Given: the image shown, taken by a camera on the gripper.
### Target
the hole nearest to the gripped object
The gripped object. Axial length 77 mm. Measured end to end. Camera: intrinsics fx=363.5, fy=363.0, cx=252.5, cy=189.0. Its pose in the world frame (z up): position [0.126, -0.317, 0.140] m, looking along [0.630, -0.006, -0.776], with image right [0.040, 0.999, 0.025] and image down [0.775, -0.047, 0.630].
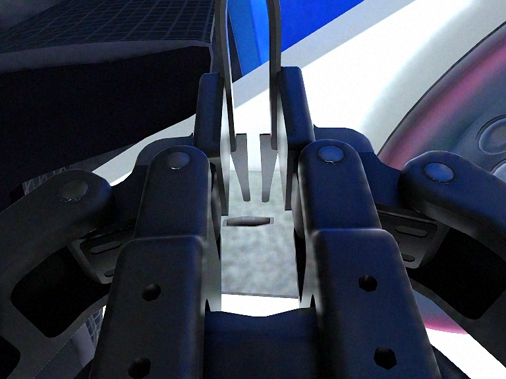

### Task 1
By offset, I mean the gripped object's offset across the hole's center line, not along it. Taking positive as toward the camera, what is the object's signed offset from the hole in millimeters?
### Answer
+3.9 mm
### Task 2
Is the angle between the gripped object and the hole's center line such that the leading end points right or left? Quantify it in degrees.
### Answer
0°
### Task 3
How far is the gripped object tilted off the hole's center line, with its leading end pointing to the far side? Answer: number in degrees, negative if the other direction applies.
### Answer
-1
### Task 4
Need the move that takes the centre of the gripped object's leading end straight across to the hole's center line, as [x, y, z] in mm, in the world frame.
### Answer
[0.0, -3.4, -3.9]
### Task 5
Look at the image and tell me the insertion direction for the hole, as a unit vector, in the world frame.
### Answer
[1.00, -0.01, 0.00]
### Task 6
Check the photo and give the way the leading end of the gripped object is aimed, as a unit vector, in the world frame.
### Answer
[1.00, 0.00, 0.01]
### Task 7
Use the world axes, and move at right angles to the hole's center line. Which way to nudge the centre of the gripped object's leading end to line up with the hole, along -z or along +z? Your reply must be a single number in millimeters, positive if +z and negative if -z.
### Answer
-3.9
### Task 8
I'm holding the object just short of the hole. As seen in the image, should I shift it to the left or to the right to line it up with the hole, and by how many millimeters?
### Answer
To the left, 3.3 mm
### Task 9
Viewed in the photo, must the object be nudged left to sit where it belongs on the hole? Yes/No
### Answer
Yes
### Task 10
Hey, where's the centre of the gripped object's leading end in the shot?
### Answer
(256, 201)
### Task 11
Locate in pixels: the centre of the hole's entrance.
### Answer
(248, 221)
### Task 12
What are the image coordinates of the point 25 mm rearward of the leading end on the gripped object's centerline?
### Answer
(253, 142)
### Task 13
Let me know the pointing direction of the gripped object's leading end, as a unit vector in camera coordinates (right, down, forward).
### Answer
[0.04, 0.78, 0.62]
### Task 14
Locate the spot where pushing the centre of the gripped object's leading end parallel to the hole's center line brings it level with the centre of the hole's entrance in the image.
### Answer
(257, 228)
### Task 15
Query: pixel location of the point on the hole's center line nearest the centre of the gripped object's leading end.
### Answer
(246, 195)
